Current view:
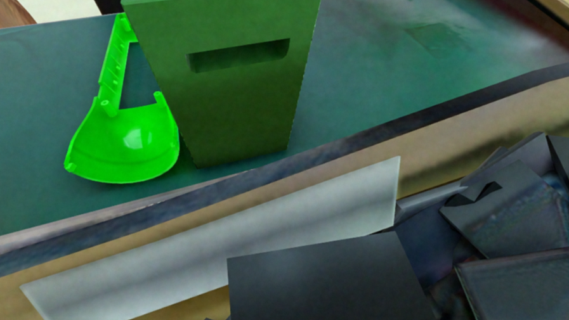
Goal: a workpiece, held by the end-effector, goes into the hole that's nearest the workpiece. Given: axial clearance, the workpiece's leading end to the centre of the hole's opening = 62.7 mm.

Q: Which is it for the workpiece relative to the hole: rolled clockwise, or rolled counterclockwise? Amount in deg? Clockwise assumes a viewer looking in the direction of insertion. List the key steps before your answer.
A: Across its leading end, its midline runs from [227, 259] to [391, 232]
Matched to the hole, that would run from [227, 258] to [389, 233]
So it's rolled about 2° counterclockwise
So: counterclockwise, 2°
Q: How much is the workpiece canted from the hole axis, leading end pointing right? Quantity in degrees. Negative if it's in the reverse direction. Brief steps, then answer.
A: Leading end at [310, 245]
10 mm back along its center line: [328, 312]
If it were straight, that would be at [334, 311]
The difference has a component of 6.6 px left
At about 6.23 px/mm, that's 6.6 / 6.23 = 1.1 mm
Its tail end leans asin(1.1 / 10) = 6° that way, so its leading end points right
So: 6
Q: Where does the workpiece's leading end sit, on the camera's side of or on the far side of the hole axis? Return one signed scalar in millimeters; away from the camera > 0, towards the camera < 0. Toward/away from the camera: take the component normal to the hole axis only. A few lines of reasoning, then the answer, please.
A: Leading end at [310, 245], hole at [239, 56]
Gap along the axis ≈ 62.7 mm
Pushed straight in, it lands at [238, 49]
Its miss has a component of 7.0 px towards the camera
Scale that way ≈ 2.52 px/mm
Offset = 7.0 / 2.52 = 2.8 mm
So: -2.8
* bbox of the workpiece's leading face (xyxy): [226, 230, 395, 260]
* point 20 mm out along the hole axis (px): [254, 96]
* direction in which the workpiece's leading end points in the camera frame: [-0.14, -0.82, 0.55]
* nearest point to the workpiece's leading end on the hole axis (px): [308, 247]
